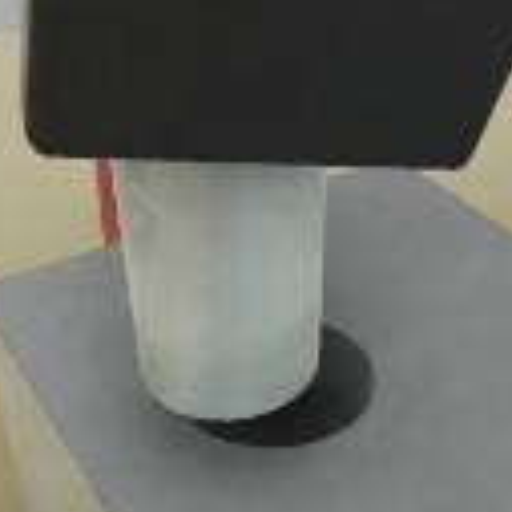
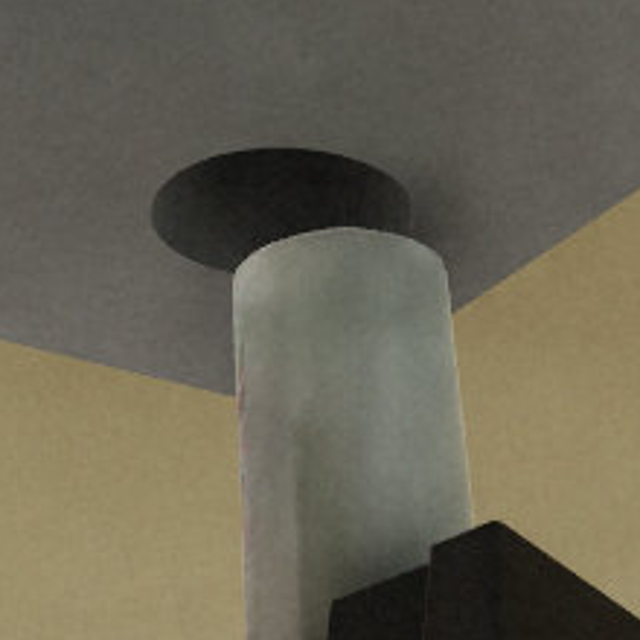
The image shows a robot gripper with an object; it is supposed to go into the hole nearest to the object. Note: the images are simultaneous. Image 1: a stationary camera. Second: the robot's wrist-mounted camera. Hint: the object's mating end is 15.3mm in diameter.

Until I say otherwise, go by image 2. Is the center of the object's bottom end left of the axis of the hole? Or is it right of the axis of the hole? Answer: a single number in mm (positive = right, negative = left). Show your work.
Leading end at (339, 261), hole at (283, 217)
Gap along the axis ≈ 2.6 mm
Pushed straight in, it lands at (339, 230)
Its miss has a component of 56.1 px right
Scale that way ≈ 14.16 px/mm
Offset = 56.1 / 14.16 = 4.0 mm
Final answer: 4.0
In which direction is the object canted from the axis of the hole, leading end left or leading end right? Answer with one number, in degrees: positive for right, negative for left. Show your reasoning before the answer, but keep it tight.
Leading end at (339, 261)
20 mm back along its center line: (355, 530)
If it were straight, that would be at (336, 530)
The difference has a component of 19.2 px right
At about 15.42 px/mm, that's 19.2 / 15.42 = 1.2 mm
Its tail end leans asin(1.2 / 20) = 3° that way, so its leading end points left
Final answer: -3
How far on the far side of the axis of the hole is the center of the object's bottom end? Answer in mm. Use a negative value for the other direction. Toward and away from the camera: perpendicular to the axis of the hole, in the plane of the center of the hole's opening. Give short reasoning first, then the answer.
Image 2: leading end at (339, 261), hole at (283, 217)
Image 1: leading end at (230, 371), hole at (270, 375)
Let g be the gap along the axis, d the offset away from image 2's camera, and s the offset to the right in image 2
s ≈ 4.0 mm
In image 2 it looks 3.1 mm out along the axis: 0.86 g + 0.5 d - 0.01 s = 3.1
In image 1 it looks -3.4 mm across the axis (right is positive): -0.89 d - 0.46 s = -3.4
Solving: g = 2.6 mm, d = 1.8 mm
Final answer: 1.8
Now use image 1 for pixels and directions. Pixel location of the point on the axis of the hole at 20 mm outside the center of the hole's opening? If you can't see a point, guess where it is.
(275, 166)
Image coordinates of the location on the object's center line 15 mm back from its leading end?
(220, 220)
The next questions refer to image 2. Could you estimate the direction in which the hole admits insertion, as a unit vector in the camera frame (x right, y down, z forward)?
[-0.07, -0.83, 0.55]
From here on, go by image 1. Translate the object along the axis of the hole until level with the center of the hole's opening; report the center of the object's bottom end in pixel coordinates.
(230, 394)
